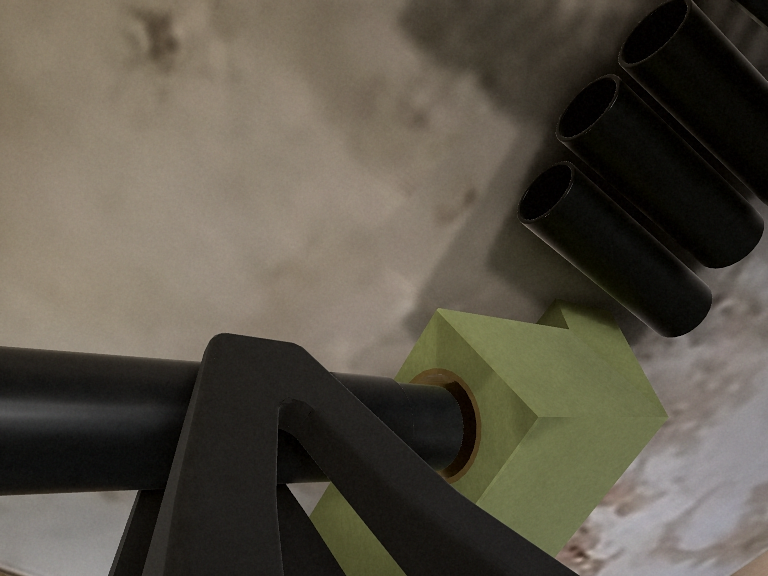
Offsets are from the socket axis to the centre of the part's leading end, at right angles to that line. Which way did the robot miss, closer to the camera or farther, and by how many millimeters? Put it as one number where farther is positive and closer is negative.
-7 mm
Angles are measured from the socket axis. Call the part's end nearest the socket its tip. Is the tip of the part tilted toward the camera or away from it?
toward
